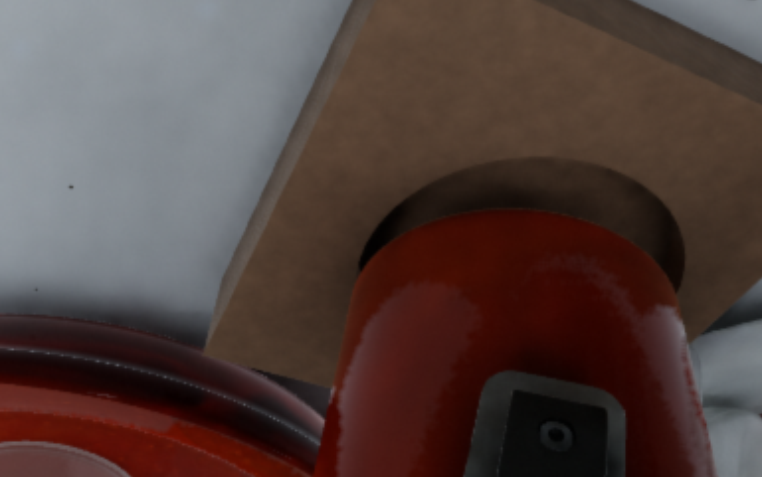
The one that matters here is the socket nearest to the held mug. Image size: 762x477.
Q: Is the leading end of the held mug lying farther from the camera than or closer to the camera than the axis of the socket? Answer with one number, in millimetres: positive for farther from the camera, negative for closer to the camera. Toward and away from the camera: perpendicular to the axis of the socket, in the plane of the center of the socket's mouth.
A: 1.1
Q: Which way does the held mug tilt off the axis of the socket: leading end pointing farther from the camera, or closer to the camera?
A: Closer
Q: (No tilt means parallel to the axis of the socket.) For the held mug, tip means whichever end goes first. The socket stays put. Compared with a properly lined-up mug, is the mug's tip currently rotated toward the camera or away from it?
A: The tip is rotated 3° toward the camera.
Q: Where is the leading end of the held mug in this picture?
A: (510, 312)
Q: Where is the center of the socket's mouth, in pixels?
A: (519, 285)
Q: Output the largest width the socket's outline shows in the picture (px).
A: 331 px
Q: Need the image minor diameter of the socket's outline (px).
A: 223 px
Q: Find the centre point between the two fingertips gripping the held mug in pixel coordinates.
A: (546, 427)
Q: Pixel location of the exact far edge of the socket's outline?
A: (535, 381)
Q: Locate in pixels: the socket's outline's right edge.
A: (685, 260)
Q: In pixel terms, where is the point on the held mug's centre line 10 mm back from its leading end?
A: (510, 346)
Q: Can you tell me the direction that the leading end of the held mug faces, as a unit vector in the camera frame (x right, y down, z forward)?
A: [0.09, -0.66, 0.75]
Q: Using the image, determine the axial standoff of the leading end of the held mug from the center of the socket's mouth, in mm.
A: 7.2 mm
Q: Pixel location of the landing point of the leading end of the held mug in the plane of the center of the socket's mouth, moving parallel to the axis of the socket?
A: (507, 290)
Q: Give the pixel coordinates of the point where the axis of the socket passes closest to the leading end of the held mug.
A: (523, 307)
